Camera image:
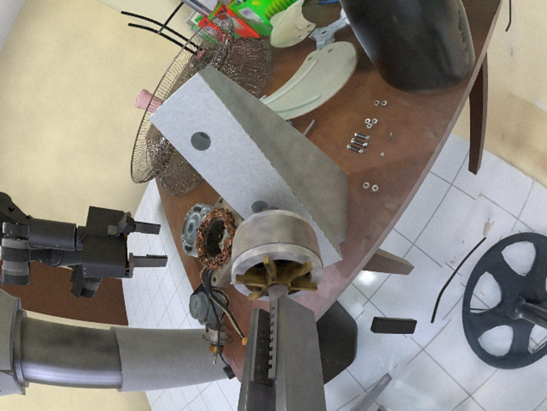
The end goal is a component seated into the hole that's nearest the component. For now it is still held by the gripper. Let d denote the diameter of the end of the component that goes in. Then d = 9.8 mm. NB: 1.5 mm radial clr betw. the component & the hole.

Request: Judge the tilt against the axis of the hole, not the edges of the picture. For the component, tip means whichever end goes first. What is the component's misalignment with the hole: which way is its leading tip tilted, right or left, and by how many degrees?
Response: Left, 2 degrees
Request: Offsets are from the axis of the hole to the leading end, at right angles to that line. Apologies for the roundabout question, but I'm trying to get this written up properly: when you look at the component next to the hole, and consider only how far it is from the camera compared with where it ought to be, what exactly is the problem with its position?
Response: It's too far from the camera
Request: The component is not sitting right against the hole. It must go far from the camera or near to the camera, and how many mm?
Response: Near to the camera, by 2 mm.
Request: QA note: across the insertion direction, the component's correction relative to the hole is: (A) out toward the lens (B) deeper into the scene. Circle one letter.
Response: A
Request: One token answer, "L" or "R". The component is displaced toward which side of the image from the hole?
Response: R
